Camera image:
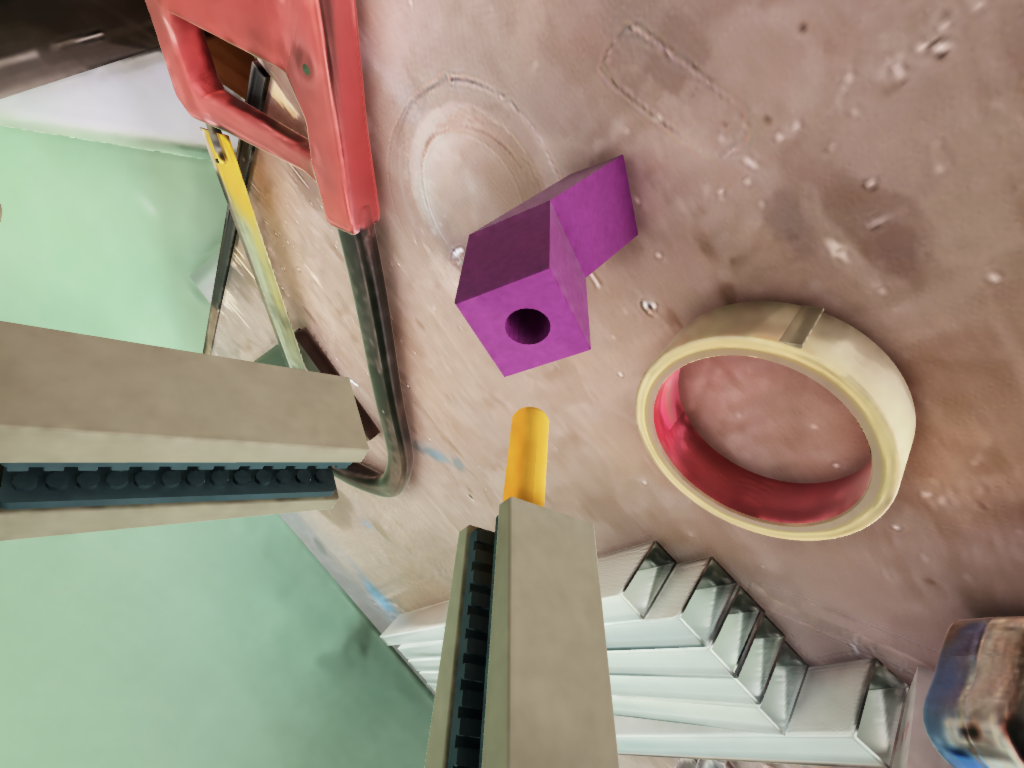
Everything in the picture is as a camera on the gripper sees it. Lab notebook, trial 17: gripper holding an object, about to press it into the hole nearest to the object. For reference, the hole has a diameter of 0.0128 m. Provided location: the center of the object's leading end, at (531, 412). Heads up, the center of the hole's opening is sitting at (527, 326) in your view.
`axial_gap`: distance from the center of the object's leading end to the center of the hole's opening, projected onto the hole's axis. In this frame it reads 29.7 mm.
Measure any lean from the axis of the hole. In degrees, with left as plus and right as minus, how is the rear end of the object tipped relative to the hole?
+2°
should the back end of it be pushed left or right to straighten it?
right
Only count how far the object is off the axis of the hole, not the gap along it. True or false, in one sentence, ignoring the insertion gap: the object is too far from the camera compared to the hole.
True, it is too far from the camera.
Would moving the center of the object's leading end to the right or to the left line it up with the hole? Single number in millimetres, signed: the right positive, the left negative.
-2.0
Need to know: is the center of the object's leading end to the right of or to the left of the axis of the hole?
right
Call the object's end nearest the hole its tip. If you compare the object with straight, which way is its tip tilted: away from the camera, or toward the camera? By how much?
Toward the camera, 5 degrees
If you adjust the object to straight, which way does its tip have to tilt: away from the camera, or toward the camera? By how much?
Away from the camera, 5 degrees
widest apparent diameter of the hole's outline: 46 px
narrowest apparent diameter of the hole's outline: 36 px
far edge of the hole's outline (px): (526, 344)
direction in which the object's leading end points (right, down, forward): [0.09, -0.76, 0.65]
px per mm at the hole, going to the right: 3.6
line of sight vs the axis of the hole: 38 degrees
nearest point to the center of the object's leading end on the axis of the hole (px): (523, 403)
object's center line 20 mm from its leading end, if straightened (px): (528, 479)
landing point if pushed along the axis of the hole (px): (534, 335)
